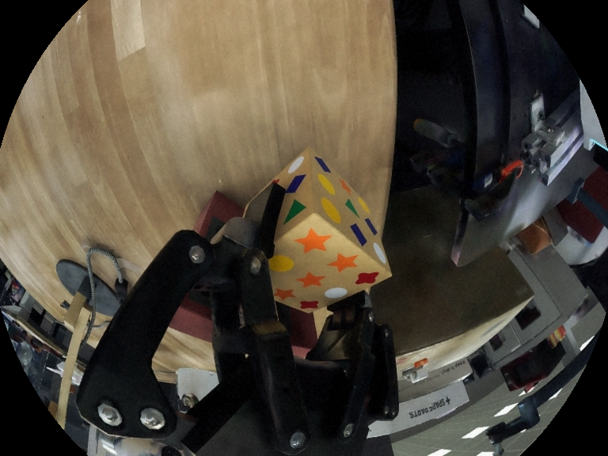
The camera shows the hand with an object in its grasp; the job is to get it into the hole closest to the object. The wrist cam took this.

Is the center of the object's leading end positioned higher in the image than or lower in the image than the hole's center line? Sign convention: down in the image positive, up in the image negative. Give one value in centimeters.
+0.4
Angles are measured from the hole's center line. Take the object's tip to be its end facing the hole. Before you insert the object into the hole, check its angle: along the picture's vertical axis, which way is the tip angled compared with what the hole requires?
Up
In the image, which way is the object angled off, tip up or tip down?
Tip up
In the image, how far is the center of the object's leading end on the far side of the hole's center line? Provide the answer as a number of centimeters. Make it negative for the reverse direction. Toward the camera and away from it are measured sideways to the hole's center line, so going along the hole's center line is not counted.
+0.4
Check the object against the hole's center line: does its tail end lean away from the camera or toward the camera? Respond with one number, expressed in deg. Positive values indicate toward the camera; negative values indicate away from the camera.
+7
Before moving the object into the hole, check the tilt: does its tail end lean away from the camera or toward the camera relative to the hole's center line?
Toward
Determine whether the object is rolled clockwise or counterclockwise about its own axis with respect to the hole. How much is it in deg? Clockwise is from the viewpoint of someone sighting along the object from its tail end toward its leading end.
Clockwise, 1°
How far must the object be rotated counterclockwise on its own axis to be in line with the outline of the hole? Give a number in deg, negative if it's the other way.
+1
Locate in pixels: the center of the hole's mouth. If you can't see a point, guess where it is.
(248,273)
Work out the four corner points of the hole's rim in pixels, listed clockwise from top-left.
(218,224), (279,260), (284,325), (200,293)
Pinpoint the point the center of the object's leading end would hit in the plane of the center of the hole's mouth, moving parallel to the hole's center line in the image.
(254,275)
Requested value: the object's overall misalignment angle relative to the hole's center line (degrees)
8°
